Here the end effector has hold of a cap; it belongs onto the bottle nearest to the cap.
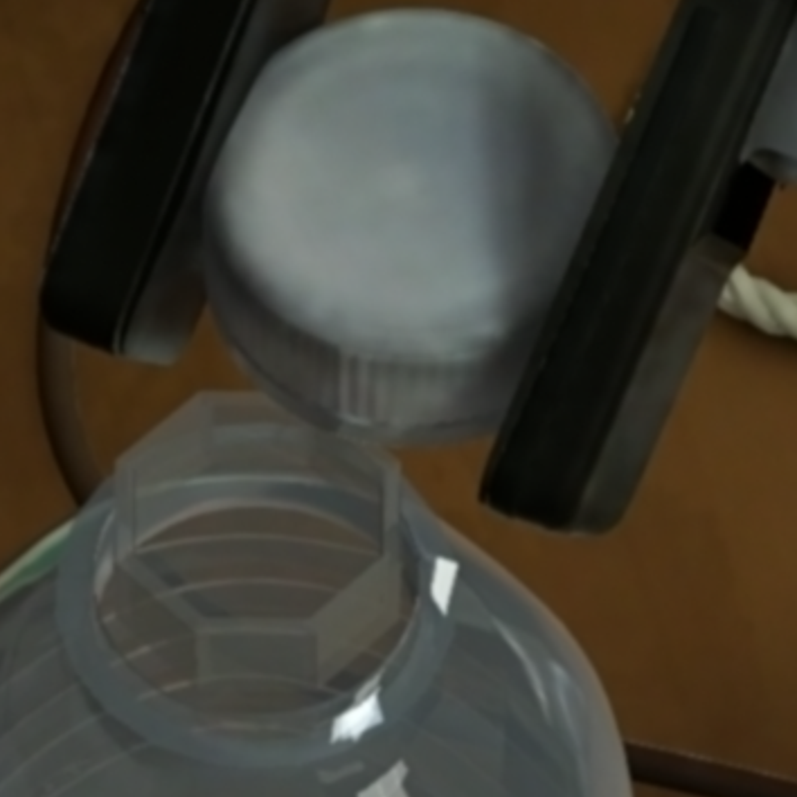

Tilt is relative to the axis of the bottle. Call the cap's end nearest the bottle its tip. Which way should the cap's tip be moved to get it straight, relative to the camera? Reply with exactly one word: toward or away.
toward
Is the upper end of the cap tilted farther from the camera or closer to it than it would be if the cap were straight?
closer
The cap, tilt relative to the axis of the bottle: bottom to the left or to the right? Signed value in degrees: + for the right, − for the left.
1
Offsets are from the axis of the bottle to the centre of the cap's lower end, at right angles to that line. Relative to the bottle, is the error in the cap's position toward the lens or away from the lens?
Toward the lens
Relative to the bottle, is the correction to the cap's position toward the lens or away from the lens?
Away from the lens
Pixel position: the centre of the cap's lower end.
(412, 269)
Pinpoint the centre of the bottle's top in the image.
(258, 511)
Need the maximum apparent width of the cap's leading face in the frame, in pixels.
416 px
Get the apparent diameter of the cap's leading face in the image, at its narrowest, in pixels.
350 px
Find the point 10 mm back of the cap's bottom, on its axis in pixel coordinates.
(414, 189)
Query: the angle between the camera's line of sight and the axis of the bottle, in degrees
32°
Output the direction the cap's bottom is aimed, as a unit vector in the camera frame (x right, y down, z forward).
[0.01, 0.50, 0.87]
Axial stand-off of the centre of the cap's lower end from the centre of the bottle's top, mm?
35.5 mm
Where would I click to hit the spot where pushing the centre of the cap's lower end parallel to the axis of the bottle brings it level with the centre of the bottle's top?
(396, 543)
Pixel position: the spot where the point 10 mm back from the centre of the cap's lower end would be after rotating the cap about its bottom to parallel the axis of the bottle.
(418, 183)
